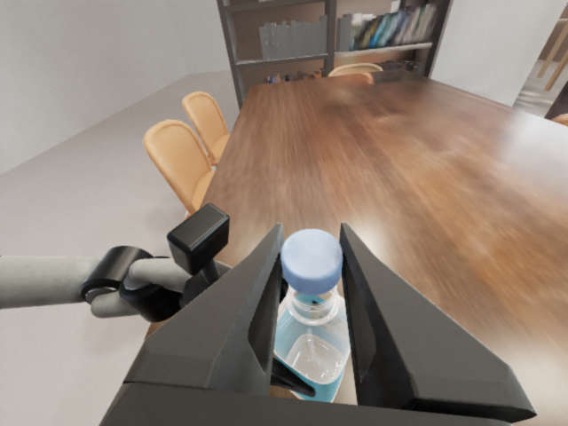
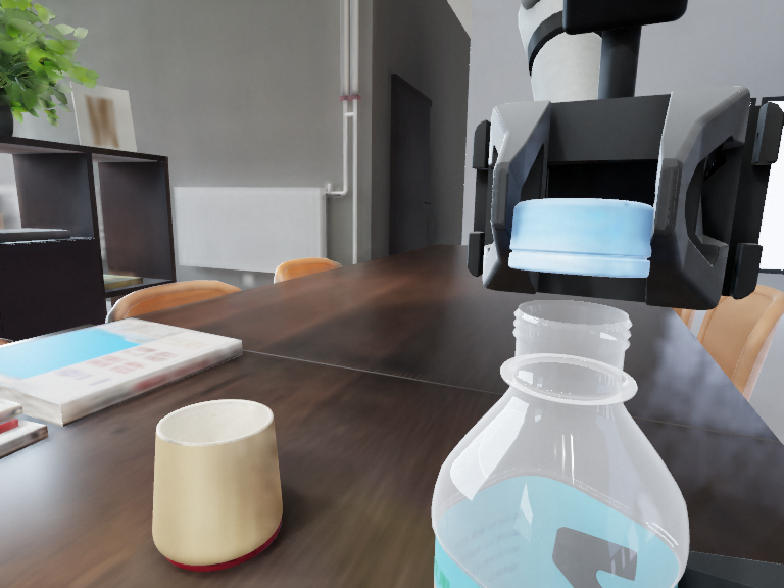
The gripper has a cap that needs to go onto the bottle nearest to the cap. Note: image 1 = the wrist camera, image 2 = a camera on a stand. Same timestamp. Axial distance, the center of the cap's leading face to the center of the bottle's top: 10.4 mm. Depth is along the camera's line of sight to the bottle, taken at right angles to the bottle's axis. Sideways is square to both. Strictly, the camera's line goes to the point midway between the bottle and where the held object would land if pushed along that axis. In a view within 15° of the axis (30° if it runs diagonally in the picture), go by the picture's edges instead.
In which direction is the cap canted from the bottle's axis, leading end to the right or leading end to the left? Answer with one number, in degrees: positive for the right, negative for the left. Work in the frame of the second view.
-1

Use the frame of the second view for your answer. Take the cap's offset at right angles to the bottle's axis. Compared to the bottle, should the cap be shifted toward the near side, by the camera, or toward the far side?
Toward the far side, 2 mm.

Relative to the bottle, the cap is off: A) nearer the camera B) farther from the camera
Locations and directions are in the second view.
A

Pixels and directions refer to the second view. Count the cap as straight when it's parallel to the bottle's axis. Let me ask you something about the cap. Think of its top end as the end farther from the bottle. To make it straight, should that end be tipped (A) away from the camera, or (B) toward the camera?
B
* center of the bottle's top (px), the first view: (312, 282)
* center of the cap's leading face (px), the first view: (311, 268)
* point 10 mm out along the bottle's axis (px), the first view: (312, 272)
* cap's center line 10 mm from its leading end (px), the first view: (311, 257)
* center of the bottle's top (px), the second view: (571, 313)
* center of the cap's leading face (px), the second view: (575, 272)
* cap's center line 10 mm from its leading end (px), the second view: (579, 229)
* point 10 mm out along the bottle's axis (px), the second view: (574, 272)
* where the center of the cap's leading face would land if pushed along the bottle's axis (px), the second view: (571, 315)
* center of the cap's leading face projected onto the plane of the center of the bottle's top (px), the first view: (311, 279)

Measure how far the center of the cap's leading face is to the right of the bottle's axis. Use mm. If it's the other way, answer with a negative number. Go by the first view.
0

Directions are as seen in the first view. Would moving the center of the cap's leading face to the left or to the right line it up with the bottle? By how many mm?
0 mm
